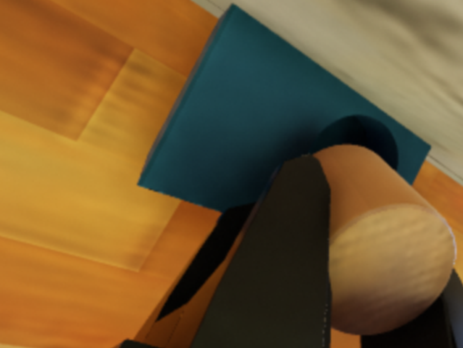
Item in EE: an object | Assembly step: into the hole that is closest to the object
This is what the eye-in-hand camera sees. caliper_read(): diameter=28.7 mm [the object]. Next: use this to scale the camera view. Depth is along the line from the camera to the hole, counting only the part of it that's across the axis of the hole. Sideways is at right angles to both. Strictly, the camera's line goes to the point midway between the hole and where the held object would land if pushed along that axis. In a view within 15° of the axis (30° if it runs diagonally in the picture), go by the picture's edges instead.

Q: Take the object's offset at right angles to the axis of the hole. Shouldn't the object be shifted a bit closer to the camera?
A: No
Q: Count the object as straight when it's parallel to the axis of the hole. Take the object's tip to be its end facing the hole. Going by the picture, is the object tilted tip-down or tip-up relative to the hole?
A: tip-up
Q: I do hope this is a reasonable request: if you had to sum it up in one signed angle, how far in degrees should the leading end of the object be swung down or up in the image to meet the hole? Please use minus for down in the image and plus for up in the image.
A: -10°
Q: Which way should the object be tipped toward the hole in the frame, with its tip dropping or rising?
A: dropping
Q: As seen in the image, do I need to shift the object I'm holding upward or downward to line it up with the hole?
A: upward
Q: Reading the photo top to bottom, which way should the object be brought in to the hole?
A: Toward the top
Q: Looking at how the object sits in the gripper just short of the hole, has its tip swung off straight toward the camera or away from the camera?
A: Its tip has swung 3° away from the camera.
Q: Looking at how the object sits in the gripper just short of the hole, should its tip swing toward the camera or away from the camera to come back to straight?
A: Its tip should swing 3° toward the camera.
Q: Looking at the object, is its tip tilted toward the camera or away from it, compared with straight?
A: away
